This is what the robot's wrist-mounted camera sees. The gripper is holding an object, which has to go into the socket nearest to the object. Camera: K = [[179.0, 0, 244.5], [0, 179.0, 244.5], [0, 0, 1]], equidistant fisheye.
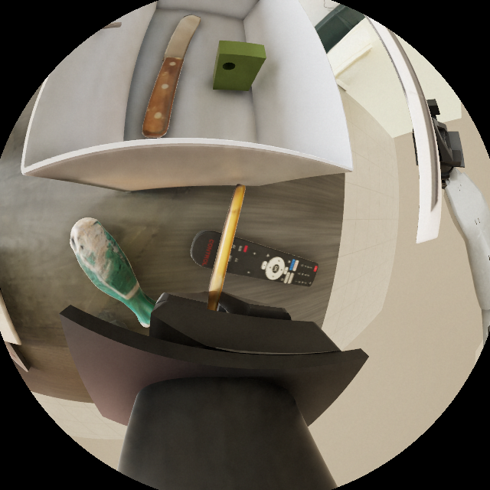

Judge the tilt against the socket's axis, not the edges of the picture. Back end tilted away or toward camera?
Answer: toward
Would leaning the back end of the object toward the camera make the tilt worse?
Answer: Yes
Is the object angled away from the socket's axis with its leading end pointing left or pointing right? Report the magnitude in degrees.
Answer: right, 18°
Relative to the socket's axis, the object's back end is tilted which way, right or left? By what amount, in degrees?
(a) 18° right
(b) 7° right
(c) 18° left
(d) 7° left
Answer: c
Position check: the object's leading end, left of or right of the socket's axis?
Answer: right
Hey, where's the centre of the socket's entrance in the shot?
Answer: [228, 66]
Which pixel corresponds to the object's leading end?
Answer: [241, 185]
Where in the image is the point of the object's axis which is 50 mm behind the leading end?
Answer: [224, 251]
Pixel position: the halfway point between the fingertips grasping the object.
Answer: [212, 298]
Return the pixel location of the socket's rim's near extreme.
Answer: [228, 62]
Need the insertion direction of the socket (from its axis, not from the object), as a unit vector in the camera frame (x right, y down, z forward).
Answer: [-0.06, -0.97, -0.25]
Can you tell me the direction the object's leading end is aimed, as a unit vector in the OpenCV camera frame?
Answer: [0.25, -0.96, -0.11]
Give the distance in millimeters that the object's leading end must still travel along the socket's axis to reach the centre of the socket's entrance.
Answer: 113 mm
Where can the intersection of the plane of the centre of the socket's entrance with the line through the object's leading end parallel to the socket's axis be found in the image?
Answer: [233, 66]
